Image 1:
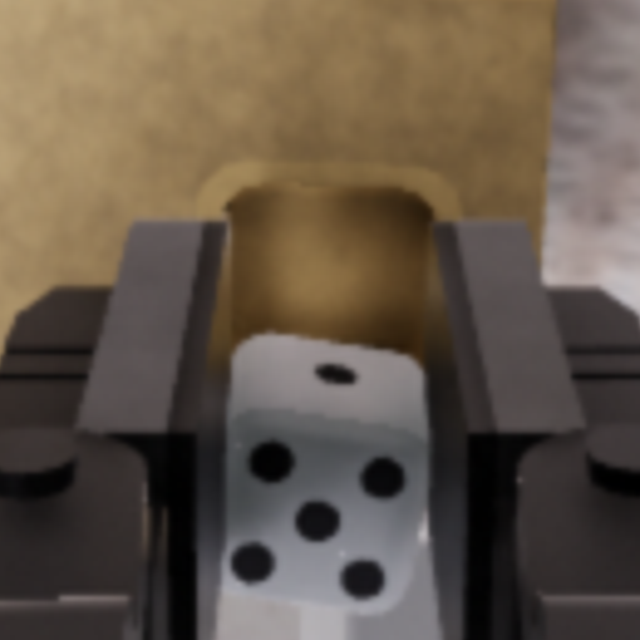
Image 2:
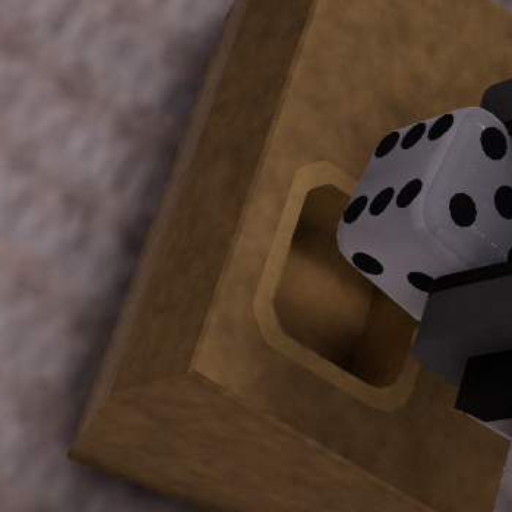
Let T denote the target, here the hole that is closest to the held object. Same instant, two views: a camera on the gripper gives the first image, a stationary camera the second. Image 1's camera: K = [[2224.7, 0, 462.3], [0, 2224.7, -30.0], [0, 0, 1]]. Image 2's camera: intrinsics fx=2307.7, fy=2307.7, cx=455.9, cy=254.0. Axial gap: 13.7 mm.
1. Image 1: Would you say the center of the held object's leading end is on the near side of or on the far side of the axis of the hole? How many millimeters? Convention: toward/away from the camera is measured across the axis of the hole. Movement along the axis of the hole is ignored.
5.5 mm to the far side
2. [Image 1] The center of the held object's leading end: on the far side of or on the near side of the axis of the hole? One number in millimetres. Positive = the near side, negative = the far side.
-5.5
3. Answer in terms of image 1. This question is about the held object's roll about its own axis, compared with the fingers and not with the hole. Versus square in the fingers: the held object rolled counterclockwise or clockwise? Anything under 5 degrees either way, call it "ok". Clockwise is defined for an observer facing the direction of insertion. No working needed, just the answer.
clockwise
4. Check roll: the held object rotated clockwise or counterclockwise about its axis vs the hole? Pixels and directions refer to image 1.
clockwise
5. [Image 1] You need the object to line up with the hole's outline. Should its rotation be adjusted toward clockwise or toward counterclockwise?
It should be adjusted toward counterclockwise.
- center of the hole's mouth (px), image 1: [327, 287]
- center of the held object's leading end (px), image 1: [318, 423]
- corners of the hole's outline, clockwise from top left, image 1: [222, 181], [439, 189], [430, 390], [217, 383]
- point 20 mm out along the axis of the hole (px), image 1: [319, 391]
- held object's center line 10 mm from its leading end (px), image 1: [317, 485]
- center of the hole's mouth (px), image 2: [353, 286]
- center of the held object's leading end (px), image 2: [401, 232]
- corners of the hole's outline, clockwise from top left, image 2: [313, 171], [436, 253], [393, 400], [265, 321]
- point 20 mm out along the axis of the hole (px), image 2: [485, 248]
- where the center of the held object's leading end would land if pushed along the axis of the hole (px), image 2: [313, 259]
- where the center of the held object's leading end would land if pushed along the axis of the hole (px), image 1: [323, 350]
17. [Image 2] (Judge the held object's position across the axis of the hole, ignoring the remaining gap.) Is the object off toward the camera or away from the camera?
toward the camera
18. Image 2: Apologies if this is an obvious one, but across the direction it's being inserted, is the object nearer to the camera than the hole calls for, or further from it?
nearer
